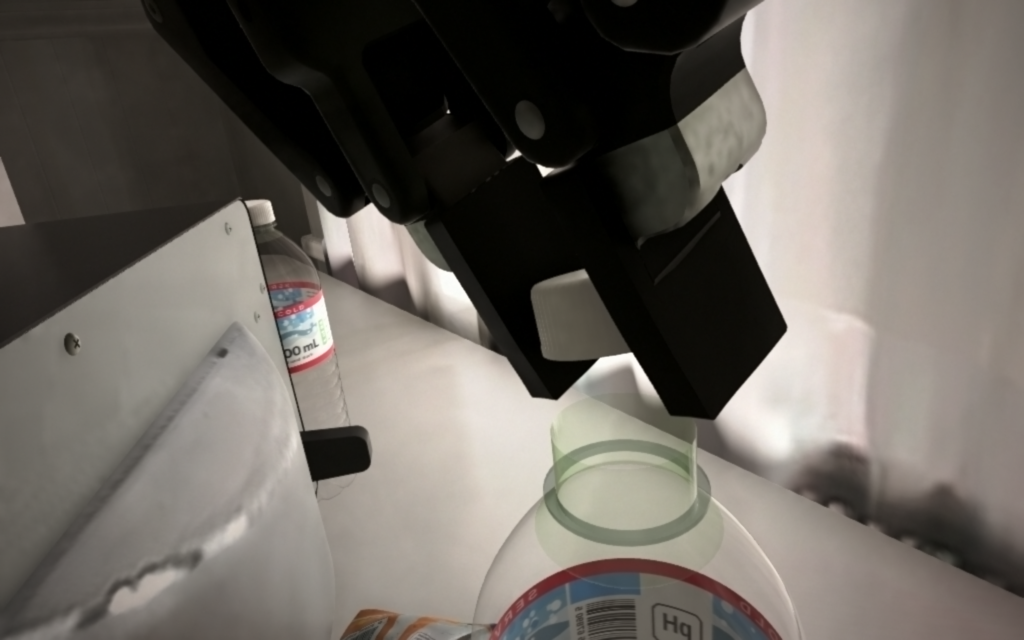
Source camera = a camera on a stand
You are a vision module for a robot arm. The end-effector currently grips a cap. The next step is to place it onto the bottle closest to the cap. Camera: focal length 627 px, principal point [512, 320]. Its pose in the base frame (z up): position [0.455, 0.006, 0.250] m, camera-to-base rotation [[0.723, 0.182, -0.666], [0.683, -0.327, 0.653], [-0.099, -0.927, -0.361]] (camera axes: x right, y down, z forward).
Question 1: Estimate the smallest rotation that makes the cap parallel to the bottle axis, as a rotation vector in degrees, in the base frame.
[5, 16, 0]
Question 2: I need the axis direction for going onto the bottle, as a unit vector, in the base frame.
[0.00, 0.00, -1.00]
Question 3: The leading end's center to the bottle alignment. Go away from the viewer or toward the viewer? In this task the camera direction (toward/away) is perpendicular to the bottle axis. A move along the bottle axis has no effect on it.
toward
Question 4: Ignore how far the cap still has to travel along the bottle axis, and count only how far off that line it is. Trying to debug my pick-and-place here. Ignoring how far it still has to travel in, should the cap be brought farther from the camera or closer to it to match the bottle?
Closer
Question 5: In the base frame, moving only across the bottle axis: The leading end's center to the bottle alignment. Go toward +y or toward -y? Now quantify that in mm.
2 mm -y
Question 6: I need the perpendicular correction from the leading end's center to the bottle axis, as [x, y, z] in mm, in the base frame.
[-0.1, -2.3, 0.0]
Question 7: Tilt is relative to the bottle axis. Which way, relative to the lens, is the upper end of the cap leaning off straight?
Away from the lens
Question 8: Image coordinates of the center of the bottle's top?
[624, 482]
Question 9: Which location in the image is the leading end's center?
[627, 336]
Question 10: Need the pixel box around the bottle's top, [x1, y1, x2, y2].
[542, 438, 710, 539]
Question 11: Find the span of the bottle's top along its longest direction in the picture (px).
167
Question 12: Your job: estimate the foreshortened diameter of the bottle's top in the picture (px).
101
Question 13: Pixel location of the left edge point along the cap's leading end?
[543, 352]
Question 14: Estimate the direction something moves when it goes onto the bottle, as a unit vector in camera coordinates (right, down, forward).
[0.10, 0.93, 0.36]
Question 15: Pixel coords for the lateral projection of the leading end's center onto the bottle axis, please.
[619, 340]
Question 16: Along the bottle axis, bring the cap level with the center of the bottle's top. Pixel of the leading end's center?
[632, 476]
